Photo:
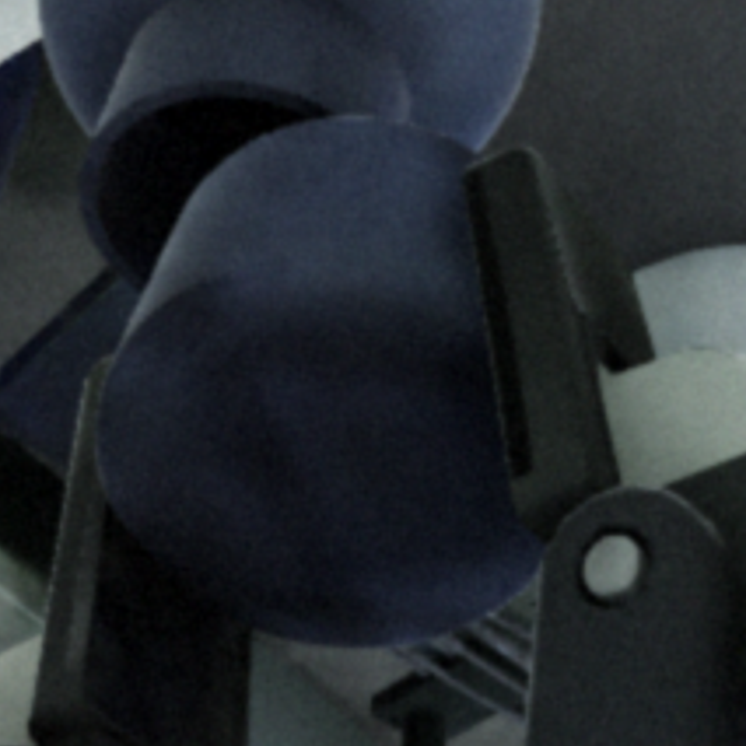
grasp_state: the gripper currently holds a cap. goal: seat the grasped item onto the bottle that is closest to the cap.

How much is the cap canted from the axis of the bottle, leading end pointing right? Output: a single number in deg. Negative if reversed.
+4
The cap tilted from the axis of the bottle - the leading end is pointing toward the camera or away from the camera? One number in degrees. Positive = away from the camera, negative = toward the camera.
+9
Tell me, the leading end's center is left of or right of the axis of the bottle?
Right
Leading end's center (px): (366, 290)
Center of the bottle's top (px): (238, 212)
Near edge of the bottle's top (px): (255, 81)
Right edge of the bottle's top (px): (399, 238)
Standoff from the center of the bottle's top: 9.5 mm
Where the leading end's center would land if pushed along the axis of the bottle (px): (372, 229)
